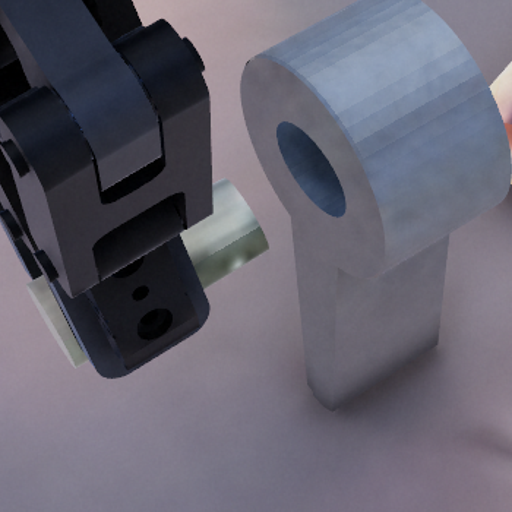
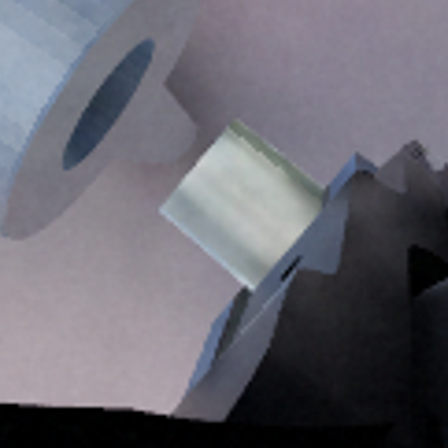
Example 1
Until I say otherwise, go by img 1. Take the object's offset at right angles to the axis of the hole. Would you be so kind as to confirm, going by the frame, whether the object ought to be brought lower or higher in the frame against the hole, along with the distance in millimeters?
Higher, 1.2 mm
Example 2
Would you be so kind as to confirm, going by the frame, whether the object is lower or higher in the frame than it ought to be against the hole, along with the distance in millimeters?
Lower, 1.2 mm
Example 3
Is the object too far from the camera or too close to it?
Too far from the camera, by 1.4 mm.
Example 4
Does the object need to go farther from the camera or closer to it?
Closer to the camera, by 1.4 mm.
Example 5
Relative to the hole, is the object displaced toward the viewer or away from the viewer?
Away from the viewer
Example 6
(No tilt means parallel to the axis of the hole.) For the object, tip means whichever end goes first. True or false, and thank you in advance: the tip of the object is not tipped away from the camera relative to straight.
True
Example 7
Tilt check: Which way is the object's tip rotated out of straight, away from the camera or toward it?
The tip is rotated 9.7° toward the camera.
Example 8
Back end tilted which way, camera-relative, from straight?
Away from the camera.
